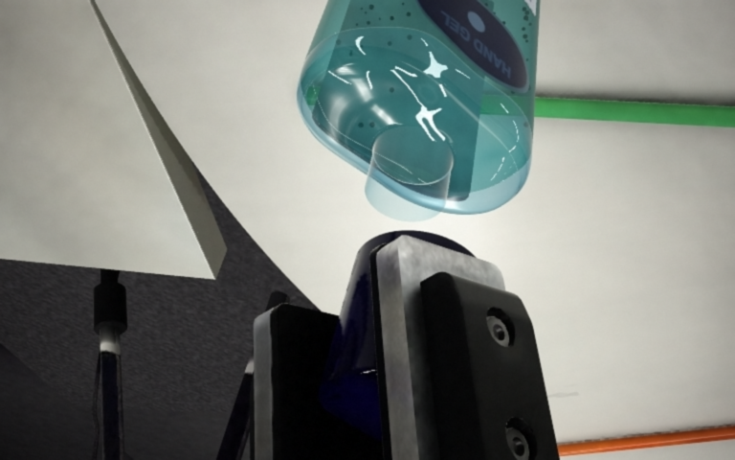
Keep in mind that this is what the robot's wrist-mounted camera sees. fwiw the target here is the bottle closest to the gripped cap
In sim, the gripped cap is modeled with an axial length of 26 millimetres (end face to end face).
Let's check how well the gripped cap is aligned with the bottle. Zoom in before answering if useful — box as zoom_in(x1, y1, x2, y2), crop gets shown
zoom_in(320, 100, 600, 380)
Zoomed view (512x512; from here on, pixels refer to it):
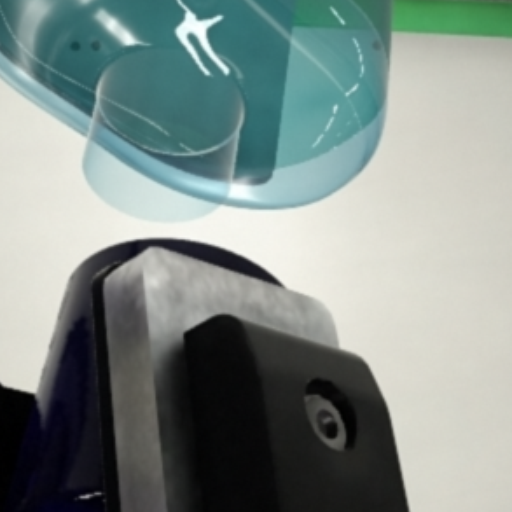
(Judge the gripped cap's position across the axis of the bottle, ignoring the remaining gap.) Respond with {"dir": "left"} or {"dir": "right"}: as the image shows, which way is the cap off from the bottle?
{"dir": "right"}
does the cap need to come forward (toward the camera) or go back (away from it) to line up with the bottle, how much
forward, 2.2 mm
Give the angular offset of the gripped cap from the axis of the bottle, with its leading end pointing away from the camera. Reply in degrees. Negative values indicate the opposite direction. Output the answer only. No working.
1
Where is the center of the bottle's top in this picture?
(173, 101)
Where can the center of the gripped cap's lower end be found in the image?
(182, 315)
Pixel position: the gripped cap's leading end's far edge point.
(168, 381)
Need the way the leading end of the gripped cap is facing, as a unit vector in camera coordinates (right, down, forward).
[0.19, -0.75, 0.63]
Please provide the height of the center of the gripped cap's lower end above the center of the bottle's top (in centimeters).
2.49
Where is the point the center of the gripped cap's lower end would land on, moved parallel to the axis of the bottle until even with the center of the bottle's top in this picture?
(215, 124)
